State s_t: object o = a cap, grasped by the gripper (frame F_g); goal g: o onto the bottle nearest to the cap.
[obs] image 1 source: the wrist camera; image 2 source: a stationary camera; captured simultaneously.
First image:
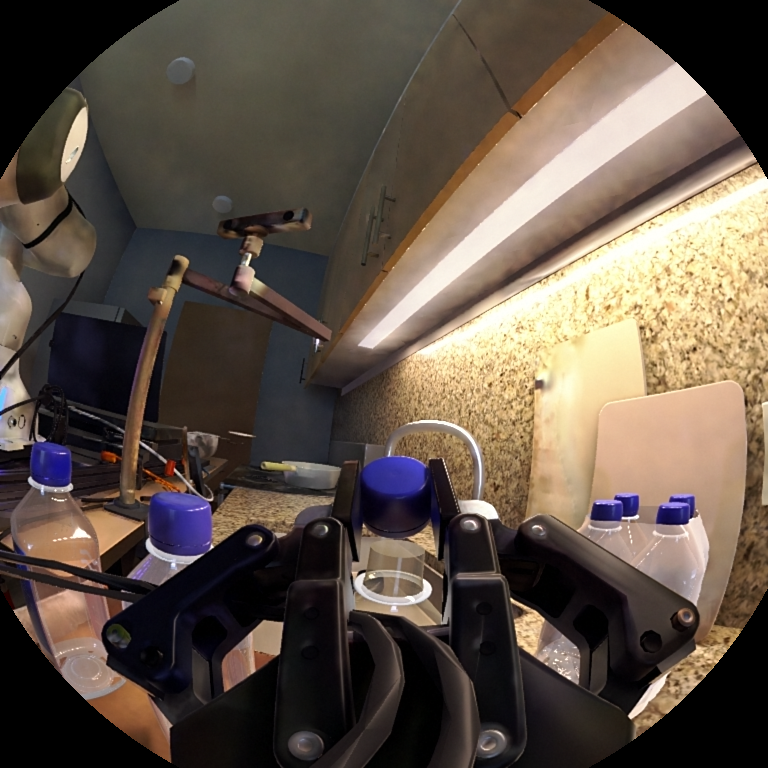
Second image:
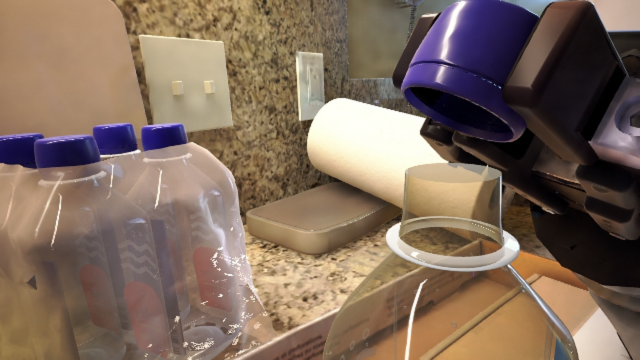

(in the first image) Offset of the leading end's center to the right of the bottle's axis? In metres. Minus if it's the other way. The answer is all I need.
-0.0022
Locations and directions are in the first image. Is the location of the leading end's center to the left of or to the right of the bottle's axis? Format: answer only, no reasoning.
left
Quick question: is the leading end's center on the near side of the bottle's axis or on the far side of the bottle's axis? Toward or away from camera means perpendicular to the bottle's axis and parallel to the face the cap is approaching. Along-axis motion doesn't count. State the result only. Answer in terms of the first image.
far side
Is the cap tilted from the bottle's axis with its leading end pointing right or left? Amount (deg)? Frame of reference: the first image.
right, 5°
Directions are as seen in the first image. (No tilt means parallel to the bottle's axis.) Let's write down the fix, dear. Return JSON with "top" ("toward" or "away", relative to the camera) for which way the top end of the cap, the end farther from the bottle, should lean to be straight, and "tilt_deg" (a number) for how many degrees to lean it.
{"top": "away", "tilt_deg": 32}
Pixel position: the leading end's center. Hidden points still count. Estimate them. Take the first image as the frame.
(396, 514)
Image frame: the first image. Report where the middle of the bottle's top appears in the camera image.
(397, 547)
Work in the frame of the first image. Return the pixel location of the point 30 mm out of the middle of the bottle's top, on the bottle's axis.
(405, 479)
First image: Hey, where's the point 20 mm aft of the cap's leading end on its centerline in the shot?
(395, 476)
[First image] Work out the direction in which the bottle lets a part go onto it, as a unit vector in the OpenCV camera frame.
[-0.10, 0.97, -0.21]
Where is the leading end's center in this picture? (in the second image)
(455, 115)
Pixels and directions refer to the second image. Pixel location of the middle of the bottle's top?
(451, 171)
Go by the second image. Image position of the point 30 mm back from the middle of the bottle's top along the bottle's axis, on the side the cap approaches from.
(456, 47)
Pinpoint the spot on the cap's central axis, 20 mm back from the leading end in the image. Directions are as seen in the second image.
(495, 39)
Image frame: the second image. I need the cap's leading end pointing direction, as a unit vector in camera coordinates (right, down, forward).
[-0.46, 0.89, 0.05]
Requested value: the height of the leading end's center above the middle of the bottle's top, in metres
0.0144 m
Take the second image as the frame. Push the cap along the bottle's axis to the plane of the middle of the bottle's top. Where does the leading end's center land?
(453, 173)
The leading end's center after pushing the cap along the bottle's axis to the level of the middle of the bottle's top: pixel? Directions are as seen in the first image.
(392, 546)
